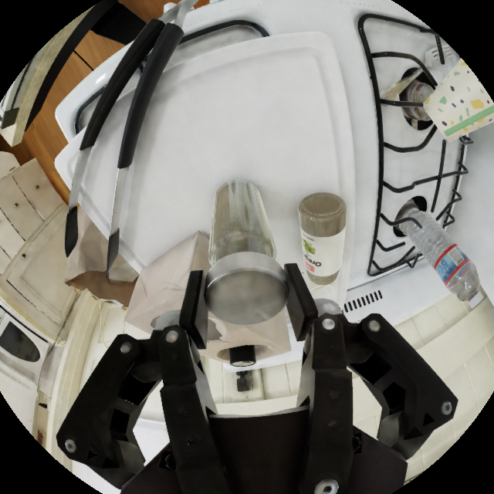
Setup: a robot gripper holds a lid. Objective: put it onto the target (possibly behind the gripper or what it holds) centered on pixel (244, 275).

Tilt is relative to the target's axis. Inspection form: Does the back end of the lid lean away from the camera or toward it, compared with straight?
The back end leans 9.5° toward the camera.

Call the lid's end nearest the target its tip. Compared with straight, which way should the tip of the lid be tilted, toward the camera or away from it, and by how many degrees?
Toward the camera, 9.5°

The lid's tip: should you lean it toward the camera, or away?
toward
